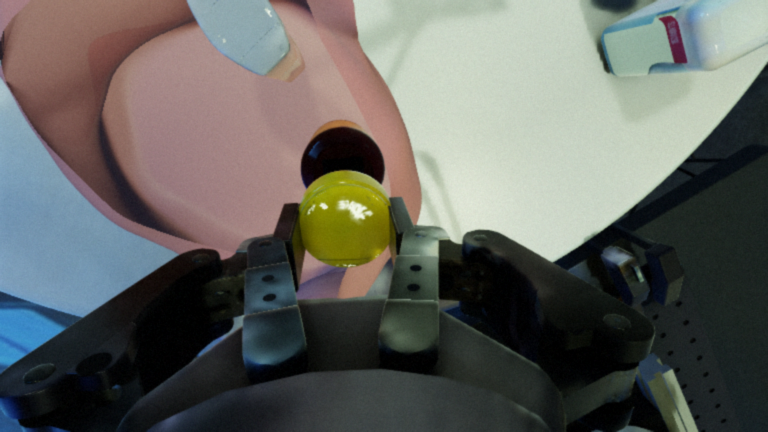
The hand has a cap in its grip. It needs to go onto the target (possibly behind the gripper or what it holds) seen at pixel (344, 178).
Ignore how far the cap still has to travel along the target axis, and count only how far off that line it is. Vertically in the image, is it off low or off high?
Low

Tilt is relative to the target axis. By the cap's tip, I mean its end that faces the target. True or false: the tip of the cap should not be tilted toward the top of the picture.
True
